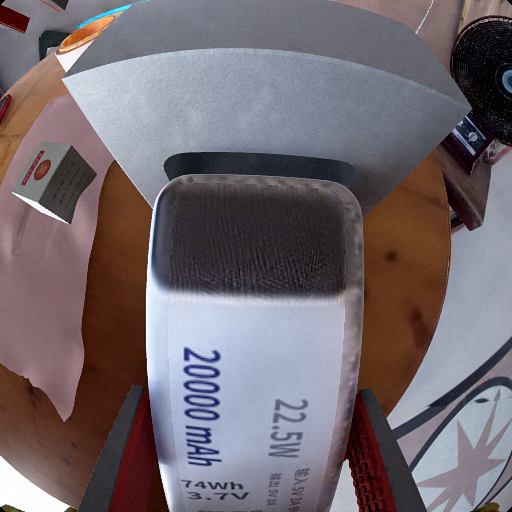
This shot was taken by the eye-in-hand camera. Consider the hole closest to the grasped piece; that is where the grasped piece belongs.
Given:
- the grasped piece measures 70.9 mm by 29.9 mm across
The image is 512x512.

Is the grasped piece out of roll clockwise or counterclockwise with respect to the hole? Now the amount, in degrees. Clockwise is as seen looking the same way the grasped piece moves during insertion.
0°

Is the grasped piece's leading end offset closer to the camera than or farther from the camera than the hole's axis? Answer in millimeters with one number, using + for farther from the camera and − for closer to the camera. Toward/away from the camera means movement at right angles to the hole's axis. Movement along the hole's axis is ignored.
-2.6

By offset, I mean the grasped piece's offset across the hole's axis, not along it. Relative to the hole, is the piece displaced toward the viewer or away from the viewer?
Toward the viewer

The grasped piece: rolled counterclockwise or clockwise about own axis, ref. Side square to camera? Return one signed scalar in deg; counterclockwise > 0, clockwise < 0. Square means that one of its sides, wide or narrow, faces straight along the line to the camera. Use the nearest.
-3

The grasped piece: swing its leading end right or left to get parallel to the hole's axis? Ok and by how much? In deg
0°

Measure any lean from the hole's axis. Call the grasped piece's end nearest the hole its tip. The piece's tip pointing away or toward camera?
toward

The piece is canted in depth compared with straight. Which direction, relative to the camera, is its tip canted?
Toward the camera

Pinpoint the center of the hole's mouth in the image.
(260, 178)

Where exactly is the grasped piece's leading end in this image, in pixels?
(259, 185)

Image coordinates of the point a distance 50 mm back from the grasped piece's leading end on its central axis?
(255, 328)

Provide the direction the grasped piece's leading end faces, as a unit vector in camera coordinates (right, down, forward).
[0.03, -0.99, 0.12]

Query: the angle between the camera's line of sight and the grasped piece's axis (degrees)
67°

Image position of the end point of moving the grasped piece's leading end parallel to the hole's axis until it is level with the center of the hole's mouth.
(259, 174)
